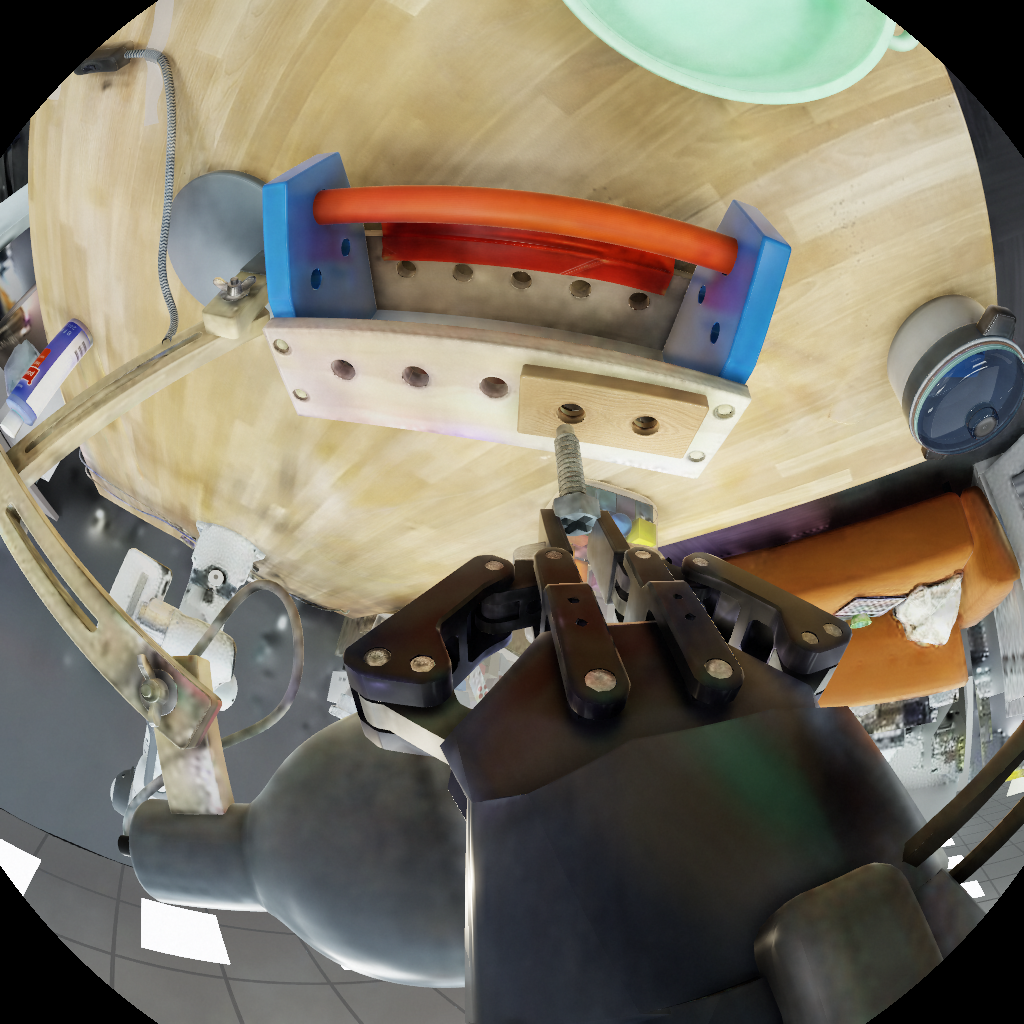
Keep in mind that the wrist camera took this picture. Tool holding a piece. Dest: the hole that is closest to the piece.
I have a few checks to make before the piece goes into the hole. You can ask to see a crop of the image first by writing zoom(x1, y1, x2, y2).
zoom(500, 360, 640, 500)
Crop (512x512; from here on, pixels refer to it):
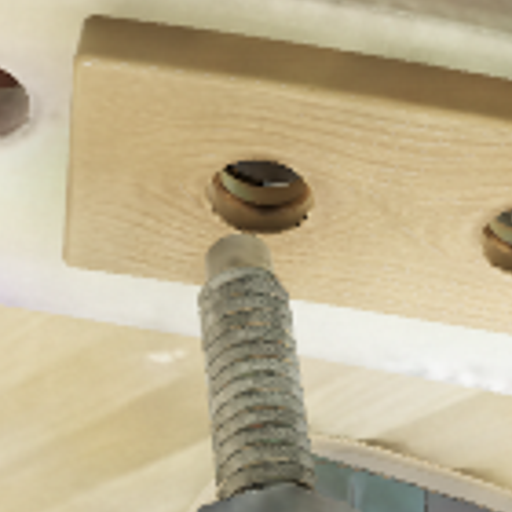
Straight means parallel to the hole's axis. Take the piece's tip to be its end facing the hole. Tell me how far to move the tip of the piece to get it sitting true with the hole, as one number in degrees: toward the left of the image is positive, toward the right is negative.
-10°
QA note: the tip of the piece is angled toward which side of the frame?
Left
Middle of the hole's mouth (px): [259, 198]
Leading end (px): [237, 253]
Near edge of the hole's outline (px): [263, 161]
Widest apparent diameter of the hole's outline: 104 px
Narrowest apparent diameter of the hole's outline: 72 px
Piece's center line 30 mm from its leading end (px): [260, 446]
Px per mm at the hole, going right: 7.7
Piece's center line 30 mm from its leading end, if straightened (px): [216, 447]
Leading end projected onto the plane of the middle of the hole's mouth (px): [242, 200]
